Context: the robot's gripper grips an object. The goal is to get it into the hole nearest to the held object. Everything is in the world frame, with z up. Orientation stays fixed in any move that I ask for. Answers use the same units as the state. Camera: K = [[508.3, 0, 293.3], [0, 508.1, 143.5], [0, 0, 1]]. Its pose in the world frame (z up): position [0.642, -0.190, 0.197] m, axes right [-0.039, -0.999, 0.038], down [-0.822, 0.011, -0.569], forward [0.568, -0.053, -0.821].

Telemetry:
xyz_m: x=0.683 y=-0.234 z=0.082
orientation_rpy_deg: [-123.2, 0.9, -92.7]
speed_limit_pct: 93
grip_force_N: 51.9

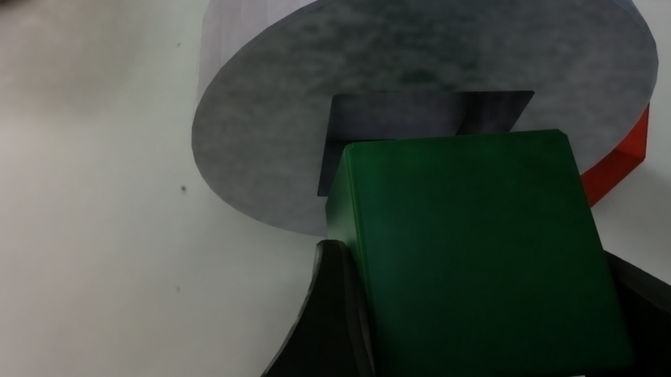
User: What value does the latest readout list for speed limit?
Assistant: 93%
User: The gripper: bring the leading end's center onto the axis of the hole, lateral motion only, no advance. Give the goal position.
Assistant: x=0.683 y=-0.235 z=0.072
